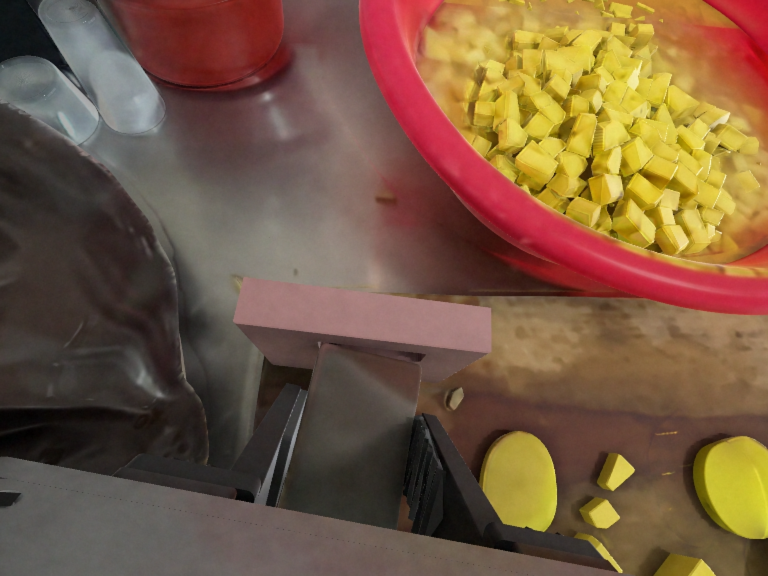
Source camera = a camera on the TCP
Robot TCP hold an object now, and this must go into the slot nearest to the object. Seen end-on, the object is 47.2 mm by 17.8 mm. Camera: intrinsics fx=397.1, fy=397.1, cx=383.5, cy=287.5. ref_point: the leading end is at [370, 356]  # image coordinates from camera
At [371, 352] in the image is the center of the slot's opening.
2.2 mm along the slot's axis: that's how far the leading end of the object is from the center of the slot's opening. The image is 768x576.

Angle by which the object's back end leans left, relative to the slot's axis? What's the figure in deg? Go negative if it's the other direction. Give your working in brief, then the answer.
Leading end at [370, 356]
50 mm back along its center line: [346, 474]
If it were straight, that would be at [357, 476]
The difference has a component of 11.0 px left
At about 2.43 px/mm, that's 11.0 / 2.43 = 4.5 mm
Its back end leans asin(4.5 / 50) = 5° that way, so its leading end points right
=> 5
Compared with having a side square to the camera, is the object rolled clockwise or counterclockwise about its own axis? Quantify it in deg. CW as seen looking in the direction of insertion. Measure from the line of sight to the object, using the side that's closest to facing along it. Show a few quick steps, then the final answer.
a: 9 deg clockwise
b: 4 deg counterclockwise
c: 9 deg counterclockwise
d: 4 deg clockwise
Across its leading end, its midline runs from [321, 344] to [417, 368]
Square to the camera, that would run from [321, 346] to [419, 366]
So it's rolled about 9° clockwise
=> a
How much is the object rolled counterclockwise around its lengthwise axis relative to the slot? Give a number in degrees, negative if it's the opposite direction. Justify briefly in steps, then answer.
Across its leading end, its midline runs from [321, 344] to [417, 368]
Matched to the slot, that would run from [321, 346] to [419, 367]
So it's rolled about 7° clockwise
=> -7
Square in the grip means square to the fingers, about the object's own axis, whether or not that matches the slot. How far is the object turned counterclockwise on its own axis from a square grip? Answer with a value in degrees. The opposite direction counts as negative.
-3
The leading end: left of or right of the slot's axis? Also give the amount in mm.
left, 0.2 mm
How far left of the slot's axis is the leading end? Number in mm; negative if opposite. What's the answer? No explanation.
0.2
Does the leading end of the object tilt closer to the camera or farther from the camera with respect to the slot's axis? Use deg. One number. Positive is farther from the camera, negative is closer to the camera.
3
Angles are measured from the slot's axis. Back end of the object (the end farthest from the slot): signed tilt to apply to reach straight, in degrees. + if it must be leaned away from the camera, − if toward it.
3°
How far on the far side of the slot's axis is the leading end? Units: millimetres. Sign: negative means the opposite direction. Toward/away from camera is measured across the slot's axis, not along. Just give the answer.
-0.5
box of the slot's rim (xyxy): [317, 341, 427, 362]
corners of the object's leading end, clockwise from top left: [323, 339], [423, 364], [412, 371], [319, 349]
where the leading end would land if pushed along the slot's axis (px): [371, 352]
